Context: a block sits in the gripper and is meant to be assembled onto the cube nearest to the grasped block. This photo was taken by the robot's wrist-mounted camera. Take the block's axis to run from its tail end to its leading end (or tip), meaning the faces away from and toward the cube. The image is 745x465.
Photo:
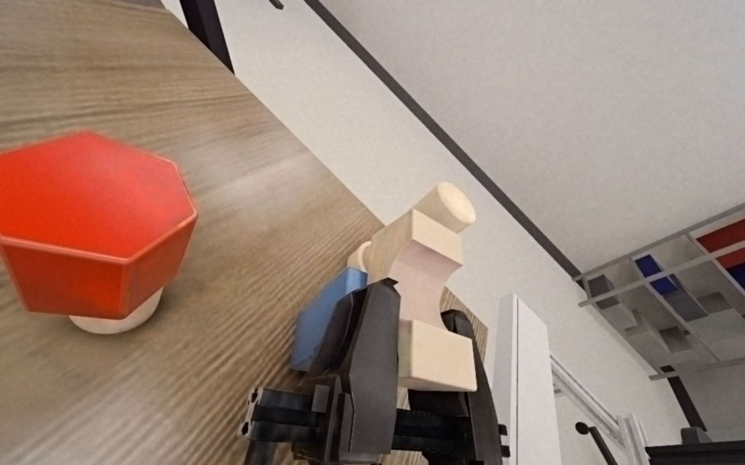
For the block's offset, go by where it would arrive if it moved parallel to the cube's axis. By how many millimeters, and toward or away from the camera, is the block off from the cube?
2.3 mm away from the camera.
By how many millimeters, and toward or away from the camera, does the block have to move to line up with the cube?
2.3 mm toward the camera.
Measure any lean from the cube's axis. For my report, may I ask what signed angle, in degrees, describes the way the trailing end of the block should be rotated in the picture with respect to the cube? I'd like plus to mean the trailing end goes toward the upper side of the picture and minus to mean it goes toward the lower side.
+7.5°
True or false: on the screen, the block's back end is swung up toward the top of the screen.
False
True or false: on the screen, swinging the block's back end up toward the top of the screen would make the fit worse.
False
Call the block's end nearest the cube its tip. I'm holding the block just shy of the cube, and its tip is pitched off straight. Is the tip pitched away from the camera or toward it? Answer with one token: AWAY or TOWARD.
AWAY
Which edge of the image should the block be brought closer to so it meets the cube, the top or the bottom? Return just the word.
top
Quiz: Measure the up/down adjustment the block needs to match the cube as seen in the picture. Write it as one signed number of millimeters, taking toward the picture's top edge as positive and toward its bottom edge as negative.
+5.5 mm
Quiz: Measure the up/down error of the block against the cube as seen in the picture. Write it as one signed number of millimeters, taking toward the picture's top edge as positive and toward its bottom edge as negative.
-5.5 mm
